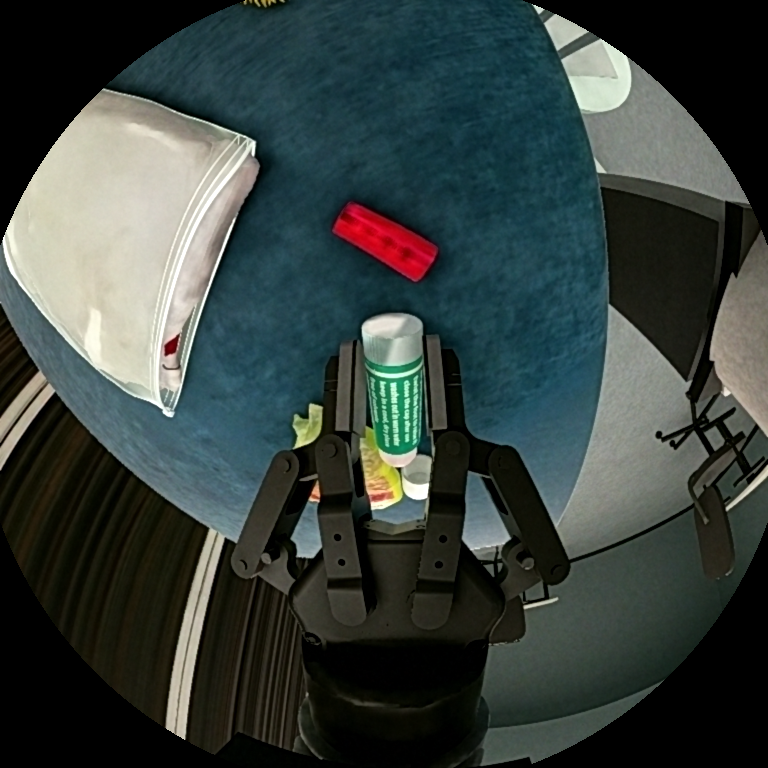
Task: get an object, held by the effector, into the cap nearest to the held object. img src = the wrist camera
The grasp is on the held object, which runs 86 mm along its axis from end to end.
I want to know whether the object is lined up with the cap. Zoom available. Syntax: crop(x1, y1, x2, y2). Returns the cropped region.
crop(270, 290, 500, 520)
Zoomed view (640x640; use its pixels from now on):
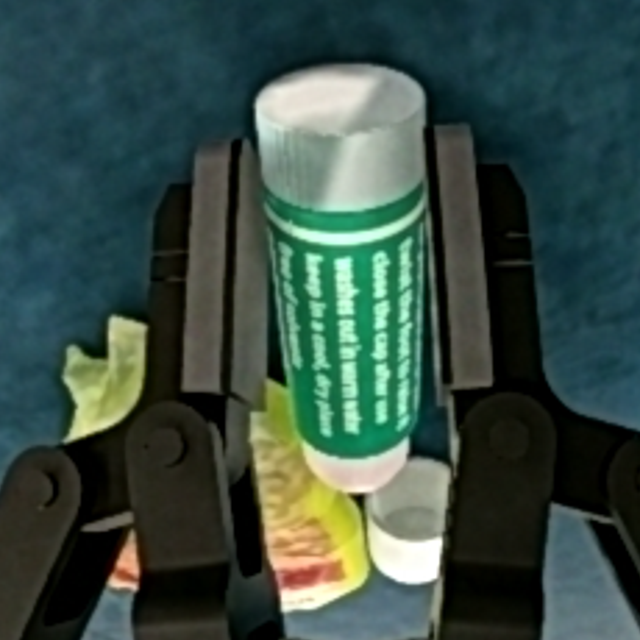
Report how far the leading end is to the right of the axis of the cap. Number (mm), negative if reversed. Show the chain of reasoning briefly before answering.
Leading end at (356, 459), cap at (416, 498)
Gap along the axis ≈ 29.9 mm
Pushed straight in, it lands at (360, 527)
Its miss has a component of 56.1 px to the left
Scale that way ≈ 3.96 px/mm
Offset = 56.1 / 3.96 = 14.2 mm
Answer: -14.2
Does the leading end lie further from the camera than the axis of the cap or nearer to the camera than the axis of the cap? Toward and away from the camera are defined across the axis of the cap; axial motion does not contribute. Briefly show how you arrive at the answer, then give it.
Leading end at (356, 459), cap at (416, 498)
Gap along the axis ≈ 29.9 mm
Pushed straight in, it lands at (360, 527)
Its miss has a component of 28.9 px nearer to the camera
Scale that way ≈ 3.33 px/mm
Offset = 28.9 / 3.33 = 8.7 mm
Answer: Nearer
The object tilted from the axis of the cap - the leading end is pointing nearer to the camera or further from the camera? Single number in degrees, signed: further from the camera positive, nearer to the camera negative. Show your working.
If it were straight, the object would be seen about 35° from end-on
It's seen about 38° from end-on
Its rear end leans 38 - 35 = 3° further from the camera, so its leading end points nearer to the camera
Answer: -3
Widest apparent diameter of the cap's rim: 89 px
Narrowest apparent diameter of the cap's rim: 73 px
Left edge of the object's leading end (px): (313, 458)
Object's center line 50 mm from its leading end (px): (349, 281)
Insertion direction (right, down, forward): [0.07, 0.76, 0.64]
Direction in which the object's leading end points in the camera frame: [0.06, 0.80, 0.60]
